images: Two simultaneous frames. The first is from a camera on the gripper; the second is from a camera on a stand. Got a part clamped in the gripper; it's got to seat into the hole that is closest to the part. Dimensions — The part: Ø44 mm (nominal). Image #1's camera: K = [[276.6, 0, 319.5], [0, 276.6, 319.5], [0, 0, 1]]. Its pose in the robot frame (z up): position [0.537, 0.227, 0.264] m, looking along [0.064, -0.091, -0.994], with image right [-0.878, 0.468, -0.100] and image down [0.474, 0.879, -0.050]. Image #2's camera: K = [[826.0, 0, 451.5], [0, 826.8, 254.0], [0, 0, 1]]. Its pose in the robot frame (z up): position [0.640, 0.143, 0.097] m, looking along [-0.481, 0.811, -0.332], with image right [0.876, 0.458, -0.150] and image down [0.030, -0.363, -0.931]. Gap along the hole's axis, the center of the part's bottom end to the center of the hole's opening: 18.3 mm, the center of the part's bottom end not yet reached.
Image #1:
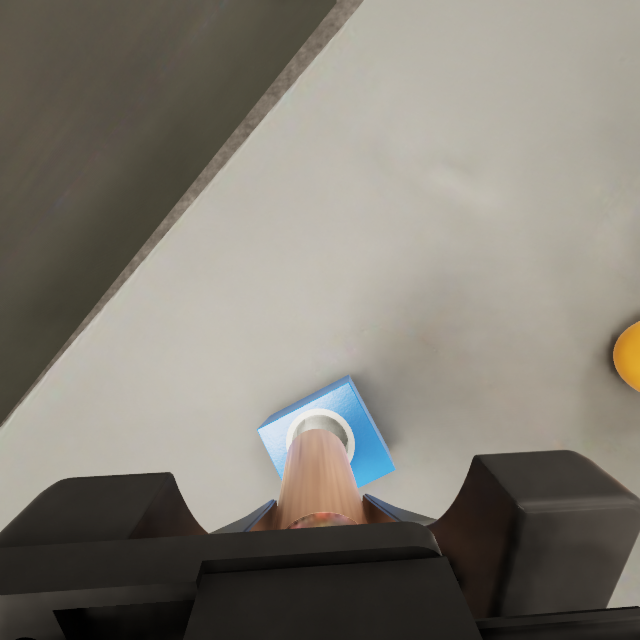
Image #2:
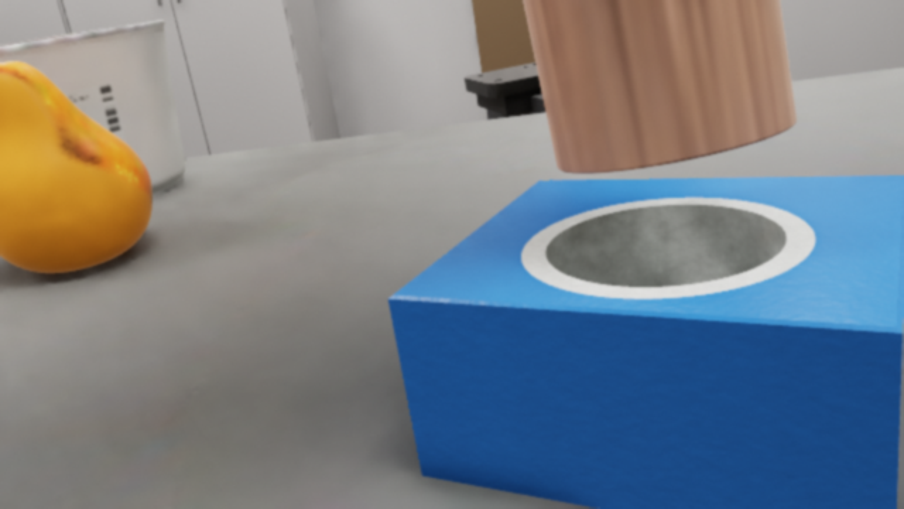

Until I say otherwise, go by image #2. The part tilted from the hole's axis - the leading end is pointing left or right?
Right

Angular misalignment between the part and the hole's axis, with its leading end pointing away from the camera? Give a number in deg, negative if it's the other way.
-5.5

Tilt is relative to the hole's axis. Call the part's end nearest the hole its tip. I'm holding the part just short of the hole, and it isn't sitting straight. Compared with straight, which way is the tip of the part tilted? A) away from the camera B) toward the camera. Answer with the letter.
B
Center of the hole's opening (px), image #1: (319, 443)
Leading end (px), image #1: (316, 459)
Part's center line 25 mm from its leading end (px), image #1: (317, 476)
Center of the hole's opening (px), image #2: (661, 241)
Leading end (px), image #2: (672, 144)
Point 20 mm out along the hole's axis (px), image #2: (654, 140)
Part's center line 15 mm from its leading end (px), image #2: (658, 65)
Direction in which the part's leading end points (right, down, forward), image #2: [0.23, 0.95, 0.22]
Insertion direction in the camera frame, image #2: [0.15, 0.93, 0.33]
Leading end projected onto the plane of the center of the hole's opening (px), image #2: (678, 235)
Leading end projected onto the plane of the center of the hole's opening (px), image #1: (319, 448)

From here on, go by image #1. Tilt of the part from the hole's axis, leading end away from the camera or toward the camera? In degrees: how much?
Away, 2.0°
